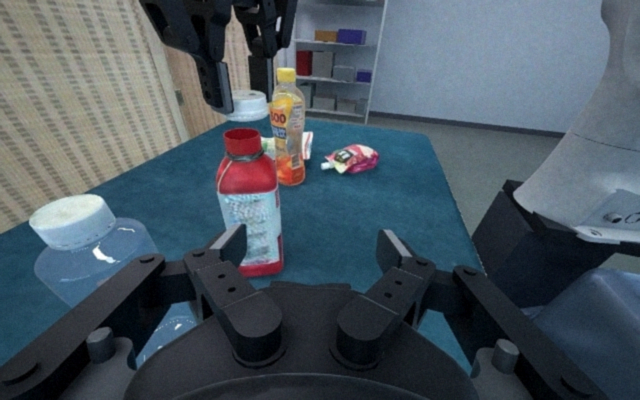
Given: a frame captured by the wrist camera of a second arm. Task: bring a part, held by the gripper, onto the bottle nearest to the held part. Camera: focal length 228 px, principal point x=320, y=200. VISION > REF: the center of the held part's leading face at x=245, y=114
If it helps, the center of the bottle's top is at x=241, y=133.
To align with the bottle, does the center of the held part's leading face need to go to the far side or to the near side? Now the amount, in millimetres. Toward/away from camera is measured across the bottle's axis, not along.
Unclear from this view: probably between 8.0 mm to the near side and 5.0 mm to the far side. A closer look or another angle would help.
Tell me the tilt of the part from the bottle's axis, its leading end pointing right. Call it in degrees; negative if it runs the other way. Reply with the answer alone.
1
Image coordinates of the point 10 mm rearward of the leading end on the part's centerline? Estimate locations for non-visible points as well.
x=244, y=103
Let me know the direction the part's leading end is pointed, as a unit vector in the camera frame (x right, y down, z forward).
[-0.04, 0.80, 0.60]
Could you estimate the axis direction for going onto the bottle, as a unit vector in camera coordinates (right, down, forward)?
[-0.06, 0.81, 0.58]
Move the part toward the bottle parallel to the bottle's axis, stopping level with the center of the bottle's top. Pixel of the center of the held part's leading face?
x=248, y=133
